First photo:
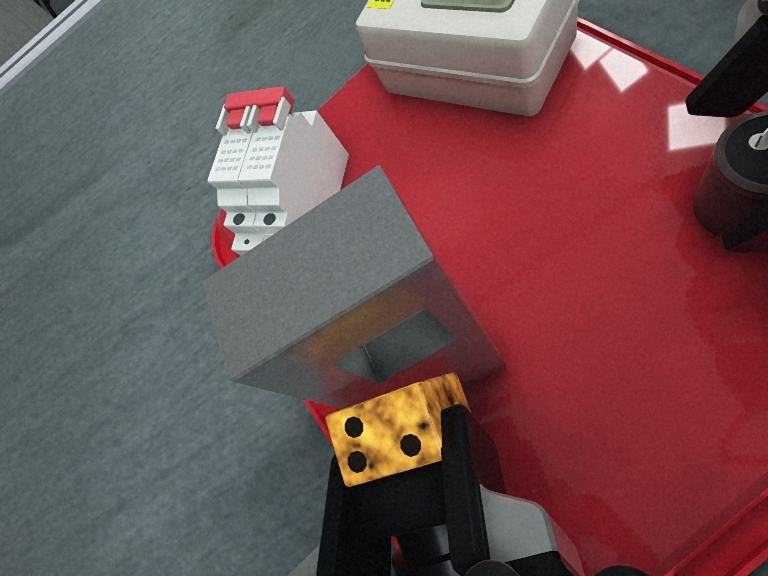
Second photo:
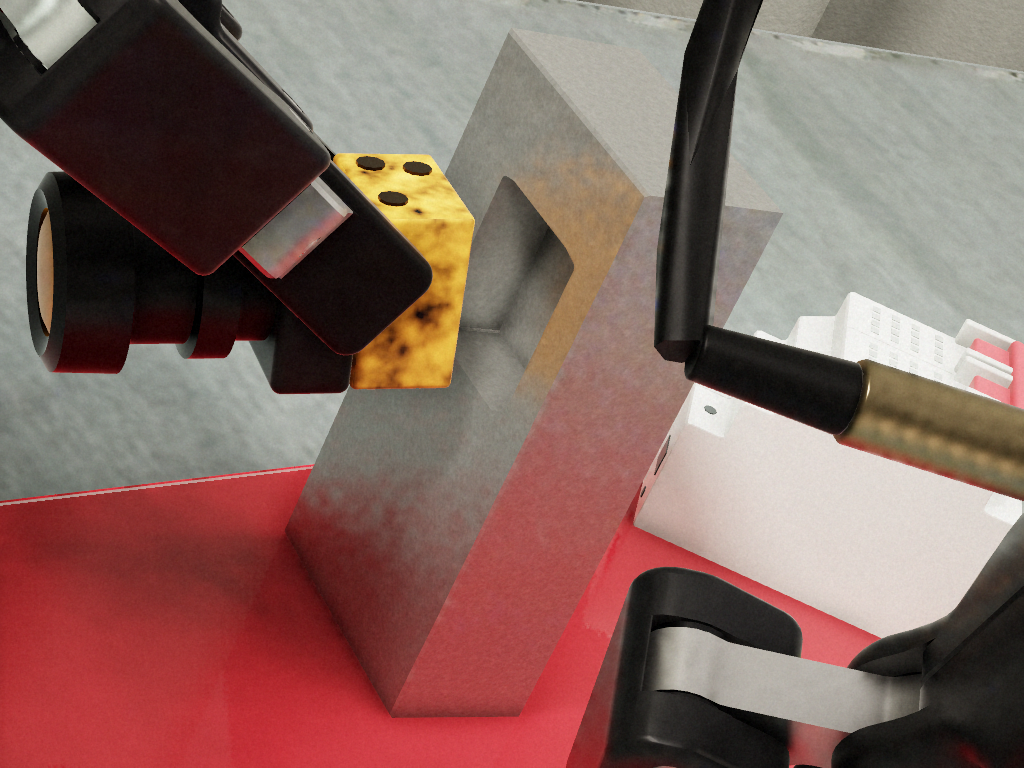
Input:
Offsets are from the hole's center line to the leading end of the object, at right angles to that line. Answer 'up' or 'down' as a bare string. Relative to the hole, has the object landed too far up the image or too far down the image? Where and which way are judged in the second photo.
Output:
up
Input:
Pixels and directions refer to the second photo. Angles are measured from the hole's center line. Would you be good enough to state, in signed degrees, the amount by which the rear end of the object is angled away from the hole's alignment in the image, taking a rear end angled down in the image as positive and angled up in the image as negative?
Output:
+6°
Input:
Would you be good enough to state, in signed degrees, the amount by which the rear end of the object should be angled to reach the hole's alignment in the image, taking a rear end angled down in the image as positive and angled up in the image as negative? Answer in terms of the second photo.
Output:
-6°
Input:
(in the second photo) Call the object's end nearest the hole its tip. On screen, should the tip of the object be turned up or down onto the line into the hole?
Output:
down
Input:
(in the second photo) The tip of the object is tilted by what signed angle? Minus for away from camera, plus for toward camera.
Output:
+15°
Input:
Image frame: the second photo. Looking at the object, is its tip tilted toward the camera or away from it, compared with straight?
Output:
toward
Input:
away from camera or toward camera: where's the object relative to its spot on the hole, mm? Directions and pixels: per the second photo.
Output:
away from camera, 5.3 mm
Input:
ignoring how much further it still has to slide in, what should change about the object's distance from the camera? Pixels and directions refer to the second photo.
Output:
make it closer
